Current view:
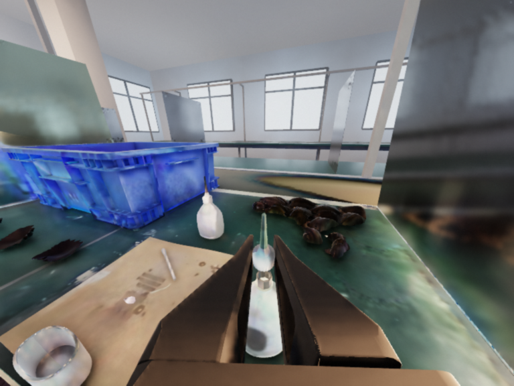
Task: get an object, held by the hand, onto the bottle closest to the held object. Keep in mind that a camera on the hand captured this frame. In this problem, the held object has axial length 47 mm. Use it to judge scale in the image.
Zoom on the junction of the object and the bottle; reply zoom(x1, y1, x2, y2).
zoom(190, 190, 320, 320)
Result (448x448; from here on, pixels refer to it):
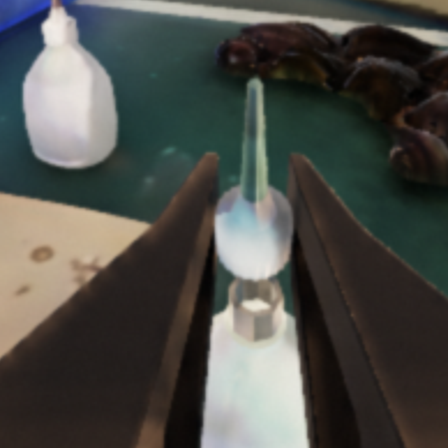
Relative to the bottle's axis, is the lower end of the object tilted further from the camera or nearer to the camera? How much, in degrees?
15° further
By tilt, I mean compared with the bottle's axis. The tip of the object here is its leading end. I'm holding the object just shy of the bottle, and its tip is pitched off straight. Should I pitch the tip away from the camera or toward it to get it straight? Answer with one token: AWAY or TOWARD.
TOWARD
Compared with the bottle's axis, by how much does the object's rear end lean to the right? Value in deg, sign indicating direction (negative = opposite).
0
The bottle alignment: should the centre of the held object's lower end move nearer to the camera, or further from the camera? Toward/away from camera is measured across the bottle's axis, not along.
further
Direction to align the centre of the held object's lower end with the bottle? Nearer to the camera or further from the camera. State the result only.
further
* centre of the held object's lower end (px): (253, 242)
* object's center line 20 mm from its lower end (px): (253, 185)
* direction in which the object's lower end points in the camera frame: [0.02, 0.80, 0.60]
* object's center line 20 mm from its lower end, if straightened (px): (254, 164)
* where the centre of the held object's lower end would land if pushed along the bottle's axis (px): (252, 298)
